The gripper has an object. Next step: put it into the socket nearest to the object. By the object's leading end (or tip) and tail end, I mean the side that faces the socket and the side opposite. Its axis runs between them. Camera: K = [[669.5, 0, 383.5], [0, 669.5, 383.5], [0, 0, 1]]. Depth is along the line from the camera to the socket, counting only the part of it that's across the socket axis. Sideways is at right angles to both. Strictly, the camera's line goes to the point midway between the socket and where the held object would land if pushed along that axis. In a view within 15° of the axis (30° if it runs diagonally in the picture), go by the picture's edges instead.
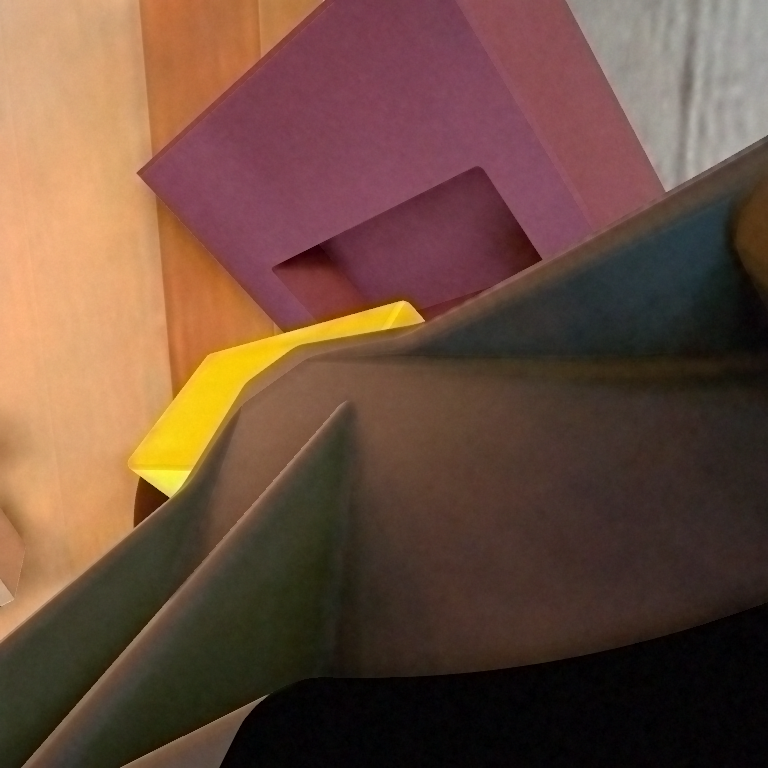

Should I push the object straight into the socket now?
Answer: No. Tilt the object's tail end 6 deg nearer to the camera, pivoting on its leading end. Shift the object 6.8 mm further from the camera. Then slide it straight in.
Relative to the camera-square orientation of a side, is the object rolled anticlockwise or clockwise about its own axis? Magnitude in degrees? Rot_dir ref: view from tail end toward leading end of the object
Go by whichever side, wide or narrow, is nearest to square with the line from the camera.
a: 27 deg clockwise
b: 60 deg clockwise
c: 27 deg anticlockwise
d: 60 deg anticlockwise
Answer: a
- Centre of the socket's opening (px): (404, 285)
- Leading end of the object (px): (343, 383)
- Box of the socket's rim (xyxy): [269, 163, 573, 364]
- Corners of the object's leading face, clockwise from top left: (208, 351), (406, 294), (520, 425), (305, 436)
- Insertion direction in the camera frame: [0.43, -0.71, 0.55]
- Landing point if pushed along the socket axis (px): (418, 267)
